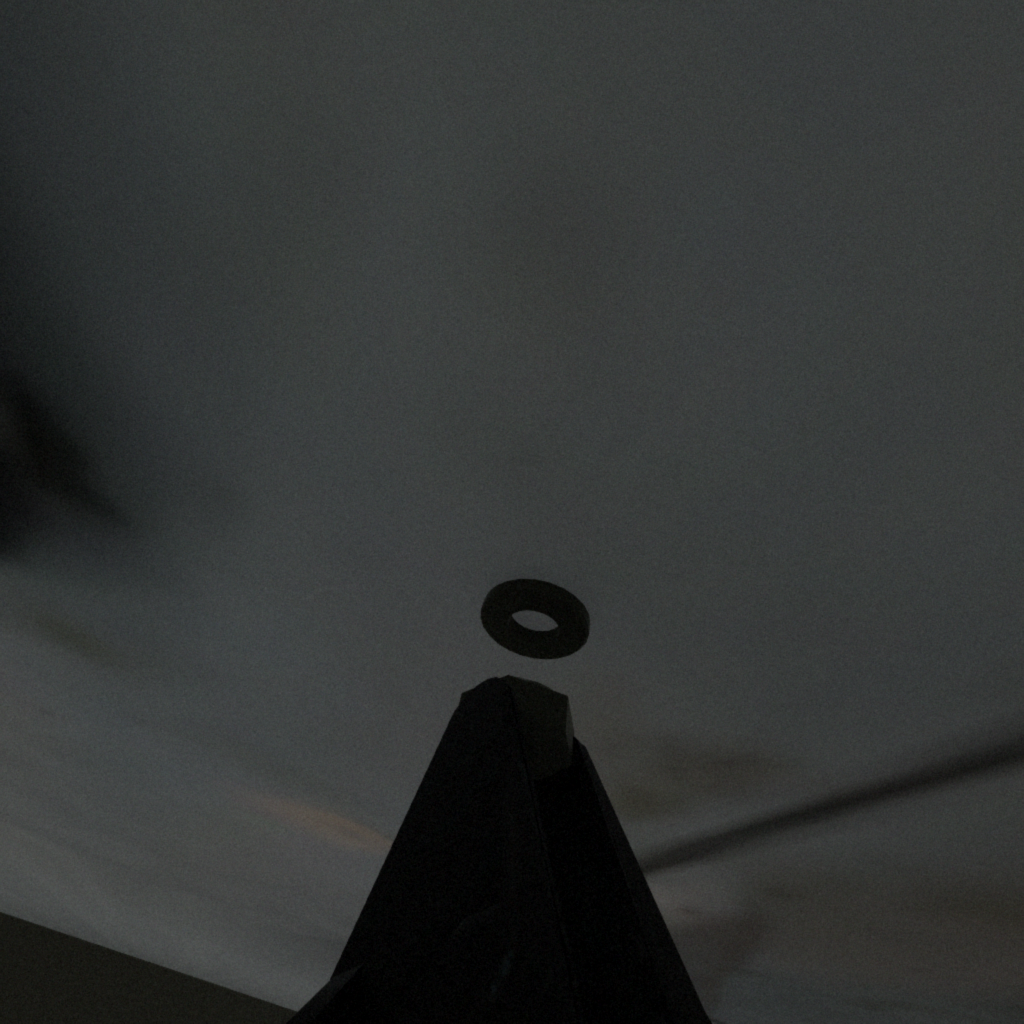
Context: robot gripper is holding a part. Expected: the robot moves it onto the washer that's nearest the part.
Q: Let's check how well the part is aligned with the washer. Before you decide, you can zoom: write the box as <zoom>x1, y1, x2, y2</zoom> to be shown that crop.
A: <zoom>390, 500, 650, 760</zoom>
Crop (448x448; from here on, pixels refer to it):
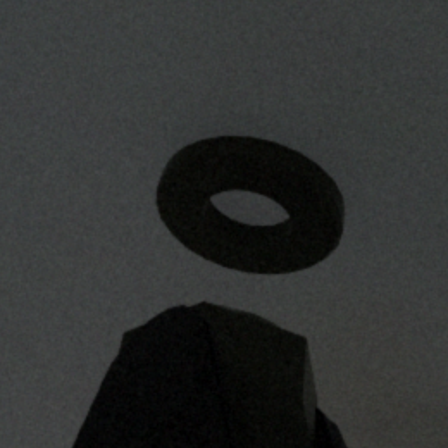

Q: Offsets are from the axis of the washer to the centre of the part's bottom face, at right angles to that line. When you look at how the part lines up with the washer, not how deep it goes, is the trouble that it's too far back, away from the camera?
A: No

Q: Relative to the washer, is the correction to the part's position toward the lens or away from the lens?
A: Away from the lens

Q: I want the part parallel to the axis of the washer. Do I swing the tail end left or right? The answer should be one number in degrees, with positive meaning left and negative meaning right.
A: 3

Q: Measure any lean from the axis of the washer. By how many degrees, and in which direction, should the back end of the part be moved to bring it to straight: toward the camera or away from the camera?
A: 4°, away from the camera

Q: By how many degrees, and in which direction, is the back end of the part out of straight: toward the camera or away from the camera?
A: 4°, toward the camera

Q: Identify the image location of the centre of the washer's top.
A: x=246, y=220

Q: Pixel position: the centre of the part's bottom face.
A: x=223, y=356

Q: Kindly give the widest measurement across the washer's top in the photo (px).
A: 191

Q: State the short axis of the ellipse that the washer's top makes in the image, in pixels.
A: 115

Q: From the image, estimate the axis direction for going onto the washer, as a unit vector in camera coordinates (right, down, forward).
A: [0.21, -0.63, 0.74]

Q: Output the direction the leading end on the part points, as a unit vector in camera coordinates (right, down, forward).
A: [0.14, -0.59, 0.80]

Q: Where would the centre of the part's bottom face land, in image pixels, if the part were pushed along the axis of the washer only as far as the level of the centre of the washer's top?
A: x=254, y=210
